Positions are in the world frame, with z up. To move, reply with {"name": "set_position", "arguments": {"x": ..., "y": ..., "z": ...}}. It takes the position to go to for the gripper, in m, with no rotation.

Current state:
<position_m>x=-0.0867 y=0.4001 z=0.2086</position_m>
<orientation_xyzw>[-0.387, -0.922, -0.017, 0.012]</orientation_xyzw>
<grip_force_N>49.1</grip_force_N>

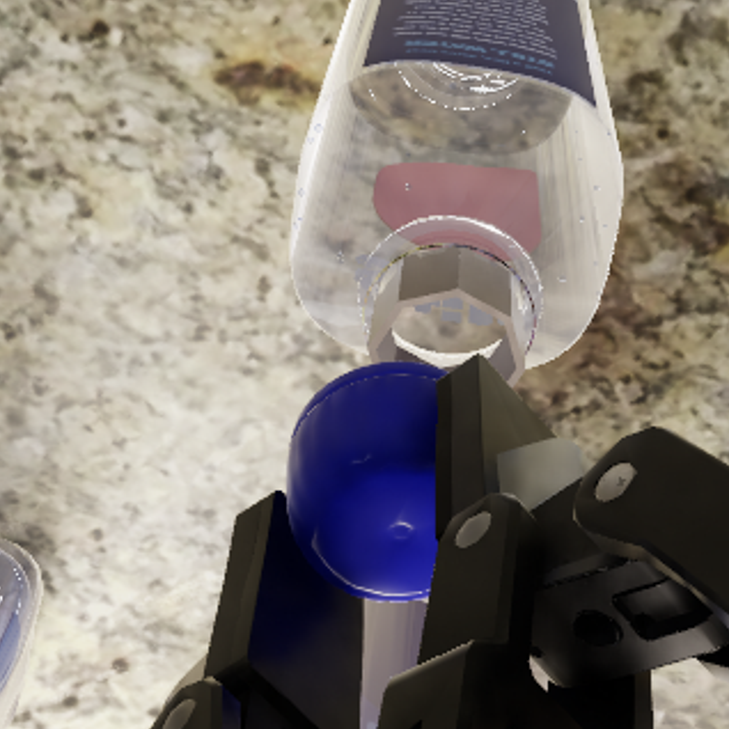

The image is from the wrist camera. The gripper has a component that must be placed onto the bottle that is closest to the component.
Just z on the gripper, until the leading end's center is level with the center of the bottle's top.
{"name": "set_position", "arguments": {"x": -0.0867, "y": 0.4001, "z": 0.1835}}
